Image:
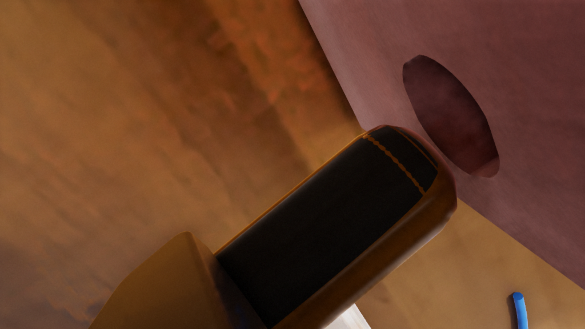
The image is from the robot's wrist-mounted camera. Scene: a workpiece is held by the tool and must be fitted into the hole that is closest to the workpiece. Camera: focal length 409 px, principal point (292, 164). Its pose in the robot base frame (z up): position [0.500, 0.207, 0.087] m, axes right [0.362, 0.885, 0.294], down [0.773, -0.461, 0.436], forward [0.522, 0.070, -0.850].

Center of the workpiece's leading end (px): (430, 154)
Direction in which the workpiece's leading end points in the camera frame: [0.77, -0.63, 0.02]
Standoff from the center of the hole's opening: 3 mm
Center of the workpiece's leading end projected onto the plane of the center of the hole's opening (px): (452, 140)
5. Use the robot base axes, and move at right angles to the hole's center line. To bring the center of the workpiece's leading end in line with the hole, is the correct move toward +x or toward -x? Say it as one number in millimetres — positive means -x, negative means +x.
+4
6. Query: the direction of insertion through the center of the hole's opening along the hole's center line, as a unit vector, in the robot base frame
[-0.10, 0.99, 0.00]
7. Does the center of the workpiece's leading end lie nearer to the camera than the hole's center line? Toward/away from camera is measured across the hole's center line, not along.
No
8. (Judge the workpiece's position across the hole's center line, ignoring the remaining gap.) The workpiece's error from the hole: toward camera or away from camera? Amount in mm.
Away from camera, 3 mm.
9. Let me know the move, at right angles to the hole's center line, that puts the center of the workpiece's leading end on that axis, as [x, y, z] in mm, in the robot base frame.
[-3.8, -0.4, 0.2]
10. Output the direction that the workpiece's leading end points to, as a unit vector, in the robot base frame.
[-0.20, 0.98, -0.06]
